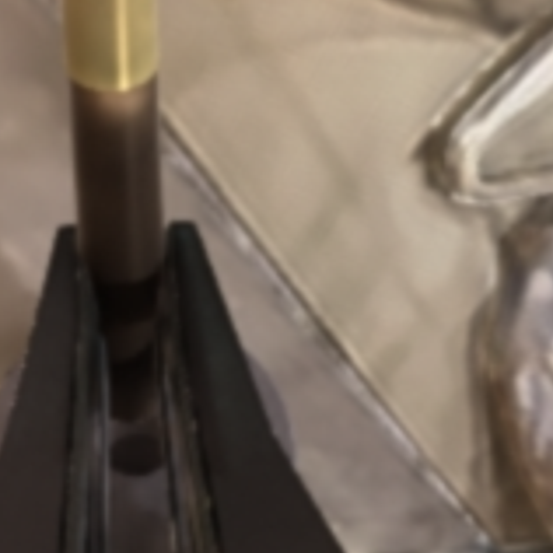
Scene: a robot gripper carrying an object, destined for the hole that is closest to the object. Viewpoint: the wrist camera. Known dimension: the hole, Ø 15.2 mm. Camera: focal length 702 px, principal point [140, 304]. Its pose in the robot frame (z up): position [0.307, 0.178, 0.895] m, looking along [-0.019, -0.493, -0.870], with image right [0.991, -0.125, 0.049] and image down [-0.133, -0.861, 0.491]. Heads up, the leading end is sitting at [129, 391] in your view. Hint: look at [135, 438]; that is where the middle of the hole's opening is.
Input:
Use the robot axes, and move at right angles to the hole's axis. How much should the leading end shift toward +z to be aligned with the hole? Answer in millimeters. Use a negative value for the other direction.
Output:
4.9
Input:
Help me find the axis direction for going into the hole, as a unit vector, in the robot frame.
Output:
[-0.07, -0.91, -0.42]
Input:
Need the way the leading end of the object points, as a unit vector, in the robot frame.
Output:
[-0.08, -0.90, -0.43]
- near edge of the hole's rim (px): [138, 477]
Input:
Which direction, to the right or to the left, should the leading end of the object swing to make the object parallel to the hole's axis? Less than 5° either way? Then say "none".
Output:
none
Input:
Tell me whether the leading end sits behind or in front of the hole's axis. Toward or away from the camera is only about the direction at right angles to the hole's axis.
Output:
behind
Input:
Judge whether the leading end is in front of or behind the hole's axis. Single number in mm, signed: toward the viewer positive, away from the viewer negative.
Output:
-5.4
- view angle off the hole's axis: 24.9°
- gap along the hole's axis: 8.5 mm
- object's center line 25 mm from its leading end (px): [125, 315]
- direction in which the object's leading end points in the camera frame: [0.02, 0.58, 0.82]
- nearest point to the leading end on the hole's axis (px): [134, 417]
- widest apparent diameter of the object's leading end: 77 px
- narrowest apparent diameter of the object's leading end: 68 px
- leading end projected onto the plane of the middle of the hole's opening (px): [131, 413]
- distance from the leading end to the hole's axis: 5.4 mm
